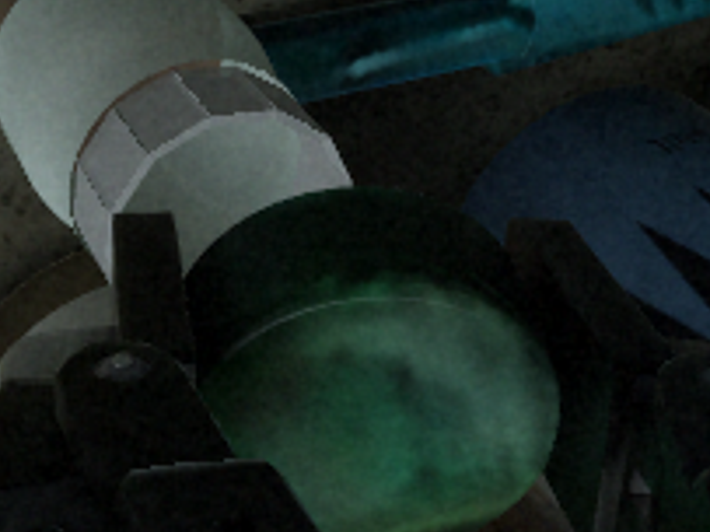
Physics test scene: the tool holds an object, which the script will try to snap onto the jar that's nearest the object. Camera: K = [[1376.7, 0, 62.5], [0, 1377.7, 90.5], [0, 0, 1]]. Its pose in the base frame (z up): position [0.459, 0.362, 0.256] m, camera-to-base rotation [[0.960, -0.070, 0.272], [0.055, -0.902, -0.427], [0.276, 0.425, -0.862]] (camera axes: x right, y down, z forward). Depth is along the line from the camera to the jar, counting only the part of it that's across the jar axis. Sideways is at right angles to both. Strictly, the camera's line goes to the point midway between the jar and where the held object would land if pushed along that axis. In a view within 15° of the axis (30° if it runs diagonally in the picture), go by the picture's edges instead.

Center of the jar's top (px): (230, 230)
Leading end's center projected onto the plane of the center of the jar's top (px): (251, 211)
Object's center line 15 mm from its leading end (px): (365, 422)
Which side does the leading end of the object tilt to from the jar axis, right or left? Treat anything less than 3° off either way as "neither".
Right
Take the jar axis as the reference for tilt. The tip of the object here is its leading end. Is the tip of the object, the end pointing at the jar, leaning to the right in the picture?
Yes
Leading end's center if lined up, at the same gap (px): (320, 351)
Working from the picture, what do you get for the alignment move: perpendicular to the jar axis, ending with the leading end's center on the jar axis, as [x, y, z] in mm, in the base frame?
[-2.7, -2.7, 0.0]
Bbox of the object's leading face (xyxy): [168, 183, 523, 456]
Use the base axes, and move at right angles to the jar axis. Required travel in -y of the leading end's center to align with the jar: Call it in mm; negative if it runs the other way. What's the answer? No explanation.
2.7
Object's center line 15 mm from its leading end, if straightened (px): (407, 409)
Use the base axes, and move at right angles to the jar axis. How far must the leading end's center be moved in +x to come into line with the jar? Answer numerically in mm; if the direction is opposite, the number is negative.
-2.7
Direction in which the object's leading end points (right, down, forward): [0.02, -0.52, 0.85]
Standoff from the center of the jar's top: 27.6 mm
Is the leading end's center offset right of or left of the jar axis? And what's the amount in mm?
Right, 3.8 mm
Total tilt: 18°
